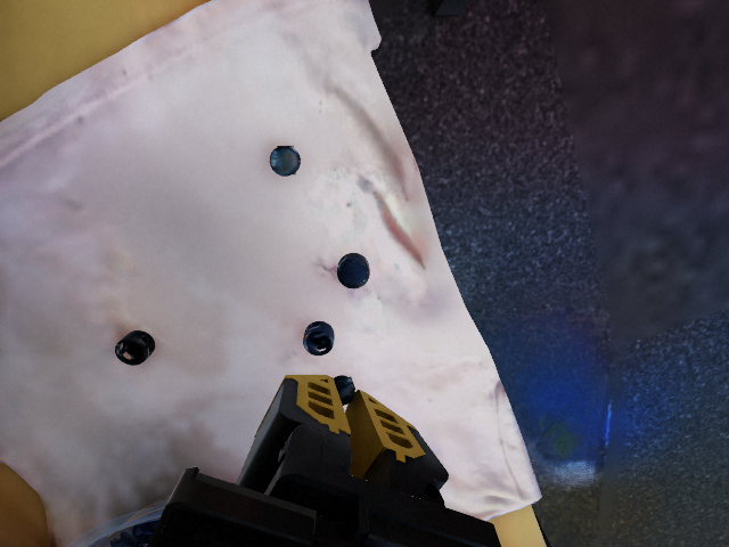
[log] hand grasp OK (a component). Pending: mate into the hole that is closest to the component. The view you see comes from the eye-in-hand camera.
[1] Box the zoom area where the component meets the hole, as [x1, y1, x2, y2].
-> [280, 320, 410, 450]
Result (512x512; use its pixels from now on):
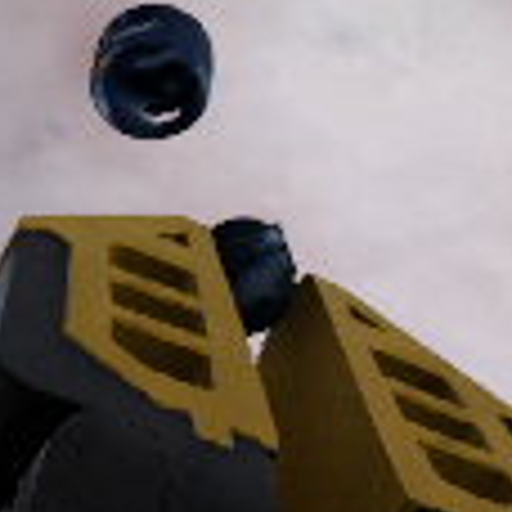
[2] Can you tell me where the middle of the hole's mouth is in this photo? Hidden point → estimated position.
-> (149, 90)
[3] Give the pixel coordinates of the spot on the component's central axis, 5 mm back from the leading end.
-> (243, 281)
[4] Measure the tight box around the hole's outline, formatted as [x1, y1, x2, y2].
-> [100, 47, 199, 133]
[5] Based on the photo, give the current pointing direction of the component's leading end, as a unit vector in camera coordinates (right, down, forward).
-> [-0.12, -0.17, 0.98]
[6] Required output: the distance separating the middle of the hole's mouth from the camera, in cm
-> 20.0 cm
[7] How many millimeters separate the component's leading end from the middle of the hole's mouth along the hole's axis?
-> 11 mm
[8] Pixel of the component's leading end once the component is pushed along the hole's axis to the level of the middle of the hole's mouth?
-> (244, 211)
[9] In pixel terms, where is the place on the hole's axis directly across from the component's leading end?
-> (141, 136)
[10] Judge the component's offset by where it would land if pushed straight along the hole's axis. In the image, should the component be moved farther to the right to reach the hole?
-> No
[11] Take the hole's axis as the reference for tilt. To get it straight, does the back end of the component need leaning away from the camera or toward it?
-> Away from the camera
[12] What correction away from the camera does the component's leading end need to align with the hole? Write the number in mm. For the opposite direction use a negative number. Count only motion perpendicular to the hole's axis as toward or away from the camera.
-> -18
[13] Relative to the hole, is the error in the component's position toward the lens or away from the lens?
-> Away from the lens
